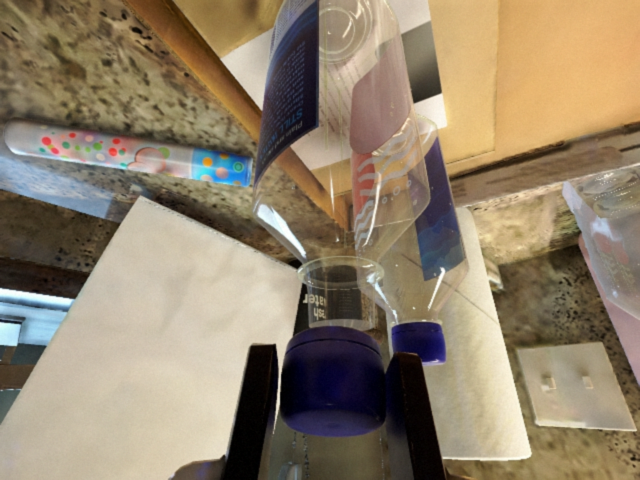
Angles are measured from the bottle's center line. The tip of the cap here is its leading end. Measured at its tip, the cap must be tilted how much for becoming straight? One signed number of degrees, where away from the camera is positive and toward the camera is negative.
-19°

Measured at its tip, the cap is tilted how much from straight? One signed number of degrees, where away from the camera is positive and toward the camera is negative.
+19°

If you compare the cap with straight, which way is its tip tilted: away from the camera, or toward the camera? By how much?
Away from the camera, 19 degrees

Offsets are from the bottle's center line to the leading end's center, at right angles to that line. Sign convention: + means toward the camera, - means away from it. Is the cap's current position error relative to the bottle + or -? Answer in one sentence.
The error is +.

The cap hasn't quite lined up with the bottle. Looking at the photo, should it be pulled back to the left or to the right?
It should be pulled back to the right.
